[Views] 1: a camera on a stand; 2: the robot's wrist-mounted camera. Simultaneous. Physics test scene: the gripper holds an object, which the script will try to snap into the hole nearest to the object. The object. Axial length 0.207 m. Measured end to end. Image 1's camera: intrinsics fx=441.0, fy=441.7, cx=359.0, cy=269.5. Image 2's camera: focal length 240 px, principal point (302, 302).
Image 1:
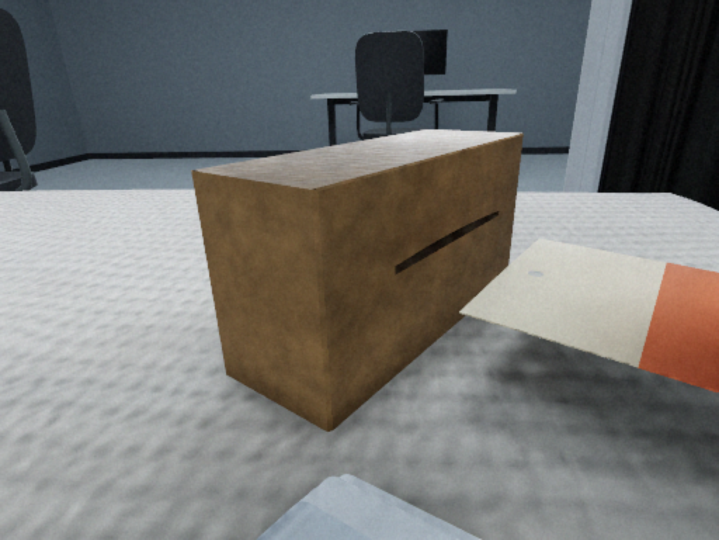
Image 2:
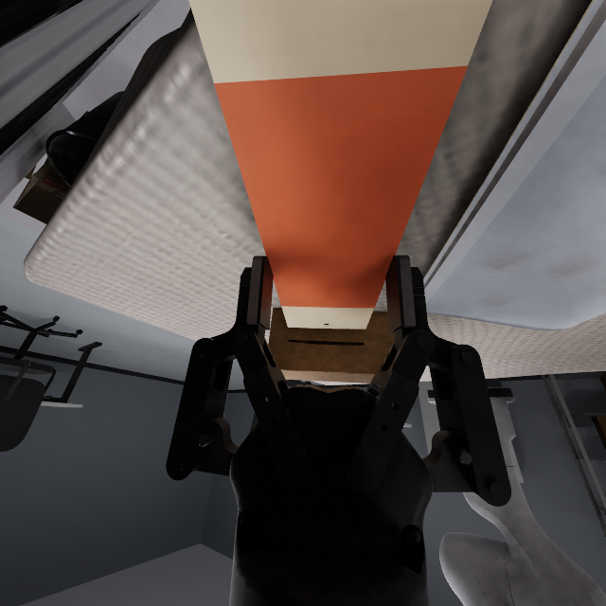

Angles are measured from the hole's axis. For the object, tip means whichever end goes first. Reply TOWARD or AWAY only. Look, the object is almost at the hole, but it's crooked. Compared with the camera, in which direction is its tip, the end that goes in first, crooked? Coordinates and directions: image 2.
TOWARD

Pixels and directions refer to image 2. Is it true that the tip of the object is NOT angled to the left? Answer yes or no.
yes

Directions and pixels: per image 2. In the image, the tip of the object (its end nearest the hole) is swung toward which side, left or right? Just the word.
right

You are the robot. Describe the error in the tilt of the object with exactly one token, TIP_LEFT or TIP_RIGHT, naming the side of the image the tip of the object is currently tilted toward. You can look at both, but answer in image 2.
TIP_RIGHT

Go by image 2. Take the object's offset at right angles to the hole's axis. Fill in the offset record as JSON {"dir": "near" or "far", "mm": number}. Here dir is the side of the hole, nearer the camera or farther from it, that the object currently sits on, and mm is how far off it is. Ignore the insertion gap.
{"dir": "far", "mm": 7.6}

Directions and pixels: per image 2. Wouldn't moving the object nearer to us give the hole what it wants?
Yes
